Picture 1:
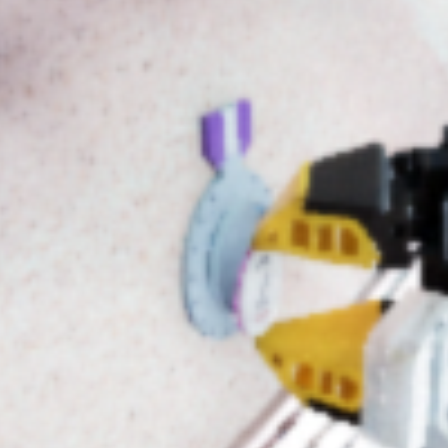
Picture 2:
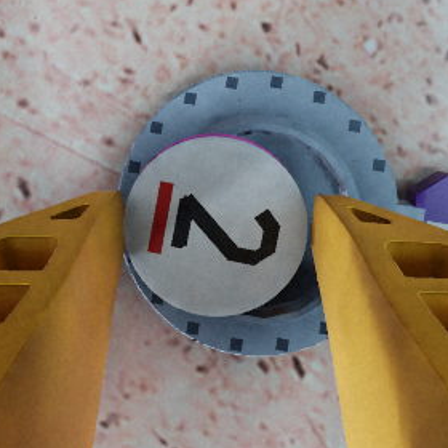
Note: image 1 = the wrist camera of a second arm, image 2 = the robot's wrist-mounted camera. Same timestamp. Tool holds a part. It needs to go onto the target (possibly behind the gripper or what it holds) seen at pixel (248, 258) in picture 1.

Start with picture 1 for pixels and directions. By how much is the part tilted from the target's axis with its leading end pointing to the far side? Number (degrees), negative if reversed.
-5
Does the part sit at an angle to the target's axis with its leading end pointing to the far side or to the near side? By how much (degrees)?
5 degrees to the near side
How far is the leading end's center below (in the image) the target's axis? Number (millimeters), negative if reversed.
10
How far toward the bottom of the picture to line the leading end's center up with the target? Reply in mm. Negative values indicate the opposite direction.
-10
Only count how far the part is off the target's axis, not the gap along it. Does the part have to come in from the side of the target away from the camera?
Yes
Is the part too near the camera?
No
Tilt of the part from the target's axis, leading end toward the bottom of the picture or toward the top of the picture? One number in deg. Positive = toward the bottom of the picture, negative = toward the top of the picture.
3
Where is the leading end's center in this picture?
(256, 286)
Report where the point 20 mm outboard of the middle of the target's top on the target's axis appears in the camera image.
(283, 266)
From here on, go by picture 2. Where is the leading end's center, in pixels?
(214, 220)
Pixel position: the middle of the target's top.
(260, 222)
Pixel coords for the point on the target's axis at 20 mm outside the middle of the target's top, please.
(273, 262)
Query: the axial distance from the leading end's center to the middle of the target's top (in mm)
5
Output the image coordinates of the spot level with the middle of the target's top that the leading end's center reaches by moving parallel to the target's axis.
(214, 212)
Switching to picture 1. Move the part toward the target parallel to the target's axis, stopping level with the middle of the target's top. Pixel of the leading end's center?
(247, 284)
